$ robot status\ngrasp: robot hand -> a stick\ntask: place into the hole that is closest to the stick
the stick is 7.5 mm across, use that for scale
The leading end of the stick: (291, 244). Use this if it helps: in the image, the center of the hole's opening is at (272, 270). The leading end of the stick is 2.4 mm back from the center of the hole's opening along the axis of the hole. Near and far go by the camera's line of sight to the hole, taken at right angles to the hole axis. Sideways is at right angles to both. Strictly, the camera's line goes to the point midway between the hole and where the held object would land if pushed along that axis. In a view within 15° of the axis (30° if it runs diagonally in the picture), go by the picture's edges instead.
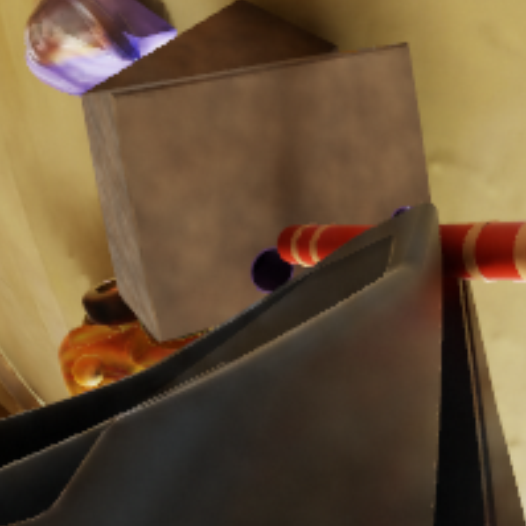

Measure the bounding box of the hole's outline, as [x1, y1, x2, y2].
[252, 248, 292, 291]
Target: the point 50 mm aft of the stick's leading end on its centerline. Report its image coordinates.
(479, 250)
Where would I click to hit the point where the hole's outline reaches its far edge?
(290, 278)
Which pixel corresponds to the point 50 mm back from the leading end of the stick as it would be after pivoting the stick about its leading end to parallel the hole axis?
(473, 313)
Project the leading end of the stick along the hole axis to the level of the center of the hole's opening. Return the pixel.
(285, 241)
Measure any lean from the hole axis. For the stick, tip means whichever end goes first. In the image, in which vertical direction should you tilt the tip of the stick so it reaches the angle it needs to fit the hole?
Up
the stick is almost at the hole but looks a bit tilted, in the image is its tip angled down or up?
its tip is angled down.
